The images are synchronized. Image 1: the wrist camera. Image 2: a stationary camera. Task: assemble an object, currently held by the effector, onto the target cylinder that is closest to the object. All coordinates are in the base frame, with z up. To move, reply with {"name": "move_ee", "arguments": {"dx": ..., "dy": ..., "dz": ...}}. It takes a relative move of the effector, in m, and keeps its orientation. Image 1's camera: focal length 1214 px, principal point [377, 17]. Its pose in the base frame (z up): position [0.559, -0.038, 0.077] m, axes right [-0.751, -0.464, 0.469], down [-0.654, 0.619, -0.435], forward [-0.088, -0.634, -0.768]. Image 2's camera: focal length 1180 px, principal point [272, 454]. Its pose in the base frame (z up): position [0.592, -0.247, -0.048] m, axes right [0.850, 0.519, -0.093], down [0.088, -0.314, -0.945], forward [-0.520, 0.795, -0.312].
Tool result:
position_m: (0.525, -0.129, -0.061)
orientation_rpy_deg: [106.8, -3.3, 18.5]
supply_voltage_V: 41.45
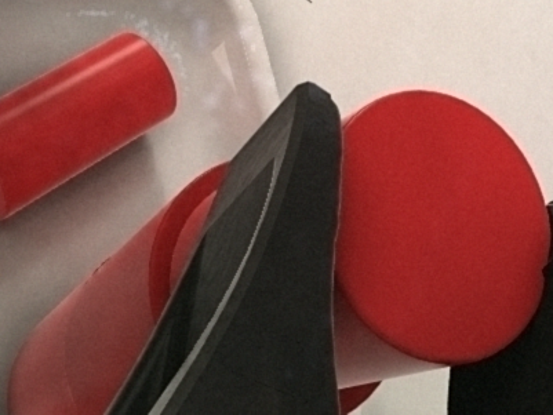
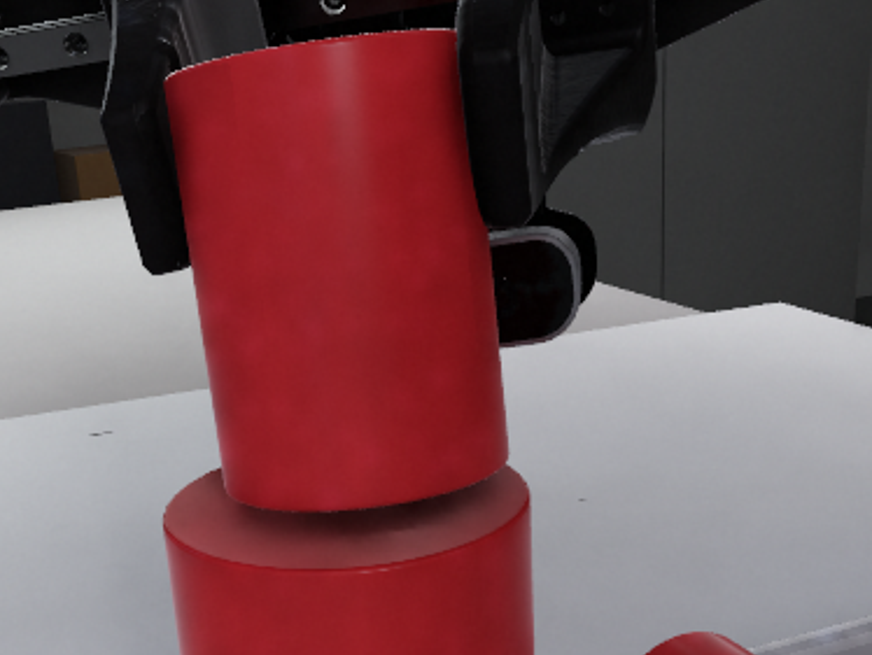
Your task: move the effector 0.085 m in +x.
{"name": "move_ee", "arguments": {"dx": 0.085, "dy": 0.000, "dz": 0.000}}
